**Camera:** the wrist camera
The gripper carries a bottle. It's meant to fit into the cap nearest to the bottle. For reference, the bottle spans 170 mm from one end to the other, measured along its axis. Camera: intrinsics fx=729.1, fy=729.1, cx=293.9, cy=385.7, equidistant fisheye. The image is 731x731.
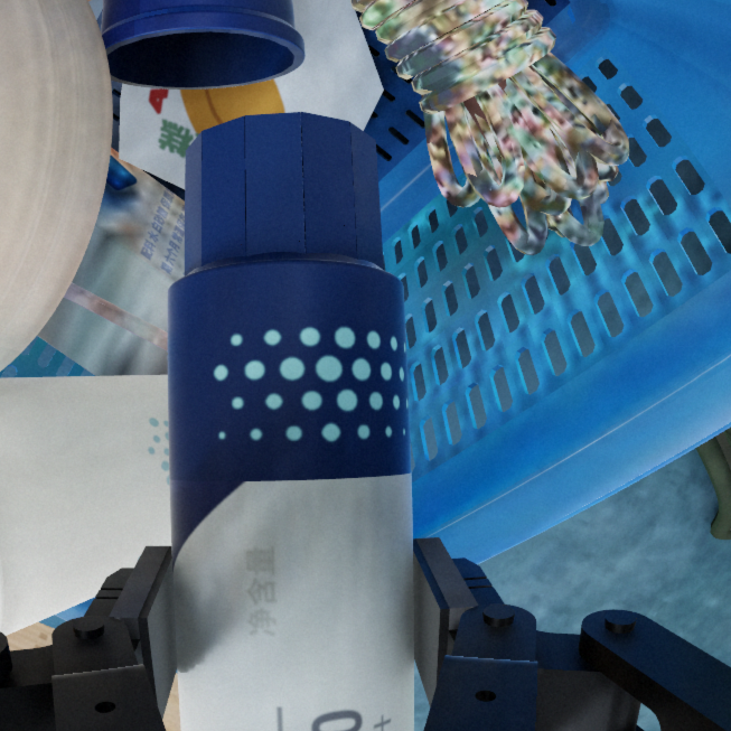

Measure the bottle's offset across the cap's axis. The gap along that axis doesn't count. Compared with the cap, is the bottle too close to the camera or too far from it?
Too close
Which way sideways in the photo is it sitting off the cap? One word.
right
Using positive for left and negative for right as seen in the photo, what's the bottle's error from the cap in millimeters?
-18.0 mm
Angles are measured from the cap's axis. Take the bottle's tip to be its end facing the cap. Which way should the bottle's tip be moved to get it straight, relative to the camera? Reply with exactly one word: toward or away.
toward
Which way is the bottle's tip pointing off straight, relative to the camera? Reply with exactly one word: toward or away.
away
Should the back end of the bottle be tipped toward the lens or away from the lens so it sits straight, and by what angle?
Away from the lens, 14°
